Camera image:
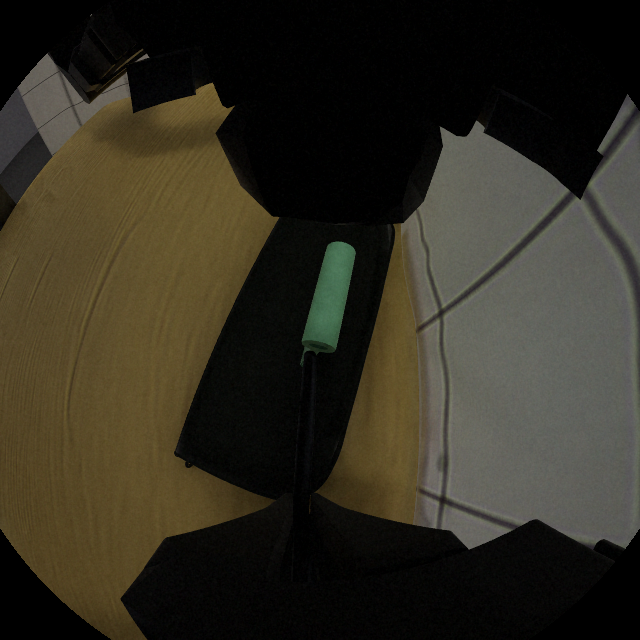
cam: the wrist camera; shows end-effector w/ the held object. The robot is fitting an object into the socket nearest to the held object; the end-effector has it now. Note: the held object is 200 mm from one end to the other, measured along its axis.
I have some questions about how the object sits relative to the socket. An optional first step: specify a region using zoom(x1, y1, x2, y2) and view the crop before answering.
zoom(260, 330, 370, 440)
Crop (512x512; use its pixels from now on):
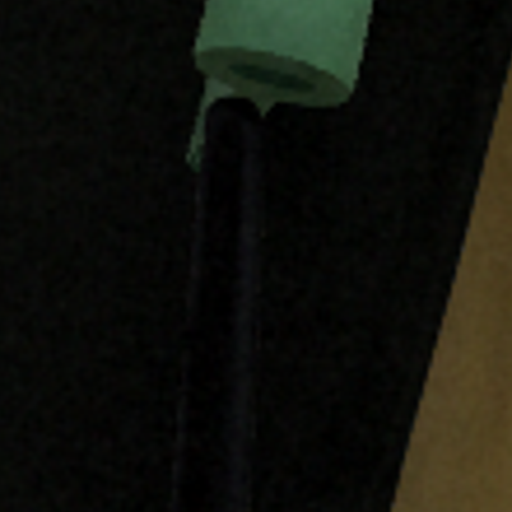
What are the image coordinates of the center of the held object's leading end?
x=235, y=96
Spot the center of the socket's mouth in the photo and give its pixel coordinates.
x=272, y=78
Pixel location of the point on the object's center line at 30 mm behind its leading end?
x=208, y=459
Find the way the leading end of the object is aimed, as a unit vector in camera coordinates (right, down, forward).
[0.07, -0.99, 0.10]
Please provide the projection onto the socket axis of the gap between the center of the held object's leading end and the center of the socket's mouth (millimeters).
3 mm
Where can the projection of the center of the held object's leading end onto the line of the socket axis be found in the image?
x=264, y=110
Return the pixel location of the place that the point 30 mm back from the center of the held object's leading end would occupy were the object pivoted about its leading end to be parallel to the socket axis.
x=143, y=468
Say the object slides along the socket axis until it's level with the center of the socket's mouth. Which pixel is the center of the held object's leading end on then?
x=243, y=63
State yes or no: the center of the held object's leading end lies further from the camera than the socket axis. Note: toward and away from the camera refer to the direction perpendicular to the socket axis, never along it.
no
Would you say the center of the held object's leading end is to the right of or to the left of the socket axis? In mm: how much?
left, 3 mm
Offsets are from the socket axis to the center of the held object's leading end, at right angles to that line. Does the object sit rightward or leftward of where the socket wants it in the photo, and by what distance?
Leftward, 3 mm
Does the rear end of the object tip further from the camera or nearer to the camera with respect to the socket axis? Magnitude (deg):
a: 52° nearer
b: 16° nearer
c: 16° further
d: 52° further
c
